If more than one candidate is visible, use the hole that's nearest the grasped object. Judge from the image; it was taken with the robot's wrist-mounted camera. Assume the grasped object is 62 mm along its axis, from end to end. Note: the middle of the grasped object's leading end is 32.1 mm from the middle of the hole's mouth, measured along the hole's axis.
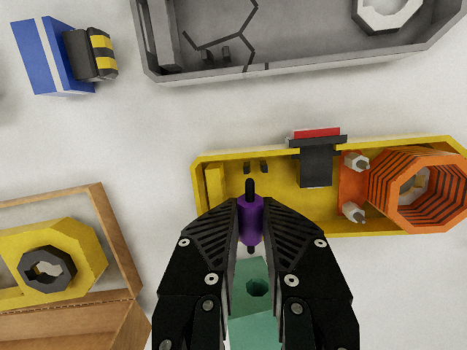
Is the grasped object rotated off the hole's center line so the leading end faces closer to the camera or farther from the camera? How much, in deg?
Farther, 12 degrees
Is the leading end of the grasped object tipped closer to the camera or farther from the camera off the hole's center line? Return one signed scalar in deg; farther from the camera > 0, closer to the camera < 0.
+12
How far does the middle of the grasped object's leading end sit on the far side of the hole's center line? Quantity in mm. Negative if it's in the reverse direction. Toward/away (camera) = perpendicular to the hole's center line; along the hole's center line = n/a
0
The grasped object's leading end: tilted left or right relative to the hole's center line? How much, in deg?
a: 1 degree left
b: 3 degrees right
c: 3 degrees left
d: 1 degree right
c
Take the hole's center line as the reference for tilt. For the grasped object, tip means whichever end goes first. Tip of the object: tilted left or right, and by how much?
Left by 3°
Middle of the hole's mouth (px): x=257, y=286
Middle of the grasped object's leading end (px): x=251, y=252
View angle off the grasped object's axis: 41 degrees
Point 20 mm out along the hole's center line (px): x=255, y=265
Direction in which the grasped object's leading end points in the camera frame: [0.05, 0.88, 0.48]
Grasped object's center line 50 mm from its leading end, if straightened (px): x=245, y=188
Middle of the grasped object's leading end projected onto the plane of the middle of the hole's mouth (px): x=253, y=287
